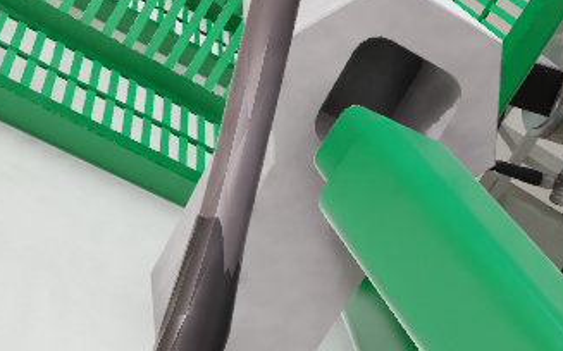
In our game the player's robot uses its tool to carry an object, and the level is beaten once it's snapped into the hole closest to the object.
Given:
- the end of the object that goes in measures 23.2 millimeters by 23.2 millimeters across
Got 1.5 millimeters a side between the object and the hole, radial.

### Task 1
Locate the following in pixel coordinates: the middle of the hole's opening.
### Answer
[389, 109]
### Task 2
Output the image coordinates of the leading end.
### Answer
[357, 144]
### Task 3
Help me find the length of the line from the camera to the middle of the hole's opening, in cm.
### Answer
23.7 cm
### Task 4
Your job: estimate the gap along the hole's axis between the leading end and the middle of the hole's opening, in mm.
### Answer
6 mm
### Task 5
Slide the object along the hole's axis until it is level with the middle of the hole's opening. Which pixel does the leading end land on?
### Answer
[352, 135]
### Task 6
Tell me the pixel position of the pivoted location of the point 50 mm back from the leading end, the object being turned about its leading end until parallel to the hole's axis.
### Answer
[415, 242]
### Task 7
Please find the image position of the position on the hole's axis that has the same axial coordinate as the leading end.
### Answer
[395, 118]
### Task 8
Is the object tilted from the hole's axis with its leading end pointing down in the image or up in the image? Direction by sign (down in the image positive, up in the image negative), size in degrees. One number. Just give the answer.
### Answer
-13
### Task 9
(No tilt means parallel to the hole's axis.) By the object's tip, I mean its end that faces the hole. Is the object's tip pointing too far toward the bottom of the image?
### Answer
No
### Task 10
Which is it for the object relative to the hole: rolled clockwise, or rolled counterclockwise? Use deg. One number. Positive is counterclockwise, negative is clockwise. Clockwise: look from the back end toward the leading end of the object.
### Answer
-1
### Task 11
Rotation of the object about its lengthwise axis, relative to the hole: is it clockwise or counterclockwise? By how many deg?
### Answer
Clockwise, 1°
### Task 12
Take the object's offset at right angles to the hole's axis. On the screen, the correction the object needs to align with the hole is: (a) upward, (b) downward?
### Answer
(a) upward
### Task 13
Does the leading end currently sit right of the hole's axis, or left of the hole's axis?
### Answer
Left
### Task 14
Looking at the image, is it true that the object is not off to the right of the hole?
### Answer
Yes
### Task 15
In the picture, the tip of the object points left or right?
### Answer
left
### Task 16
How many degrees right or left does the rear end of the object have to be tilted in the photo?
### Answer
12° left.
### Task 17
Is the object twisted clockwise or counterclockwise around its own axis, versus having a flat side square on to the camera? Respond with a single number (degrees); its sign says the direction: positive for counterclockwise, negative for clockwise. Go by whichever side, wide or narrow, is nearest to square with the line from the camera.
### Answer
22
